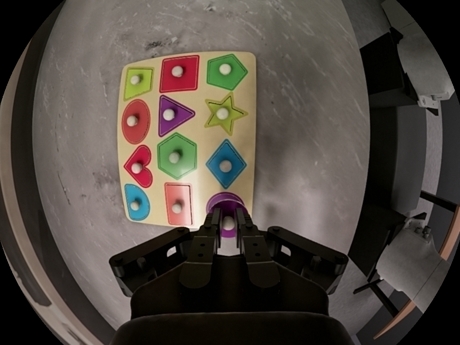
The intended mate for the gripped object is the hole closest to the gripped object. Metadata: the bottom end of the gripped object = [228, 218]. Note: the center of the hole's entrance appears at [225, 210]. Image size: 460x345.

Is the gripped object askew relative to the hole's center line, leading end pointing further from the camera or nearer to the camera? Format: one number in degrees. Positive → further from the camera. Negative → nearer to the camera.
2
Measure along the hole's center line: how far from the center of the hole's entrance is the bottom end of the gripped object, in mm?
Can't tell exactly from this far: probably 24 to 46 mm. A closer look would settle it.
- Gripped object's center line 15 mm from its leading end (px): [228, 225]
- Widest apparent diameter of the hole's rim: 35 px
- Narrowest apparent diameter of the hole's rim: 31 px
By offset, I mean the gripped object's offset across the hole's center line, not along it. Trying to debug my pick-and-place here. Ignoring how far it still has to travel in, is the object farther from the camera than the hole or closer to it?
Closer
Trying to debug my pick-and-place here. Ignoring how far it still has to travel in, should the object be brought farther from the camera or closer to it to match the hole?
Farther
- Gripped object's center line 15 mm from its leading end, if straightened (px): [228, 226]
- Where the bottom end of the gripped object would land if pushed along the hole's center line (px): [228, 204]
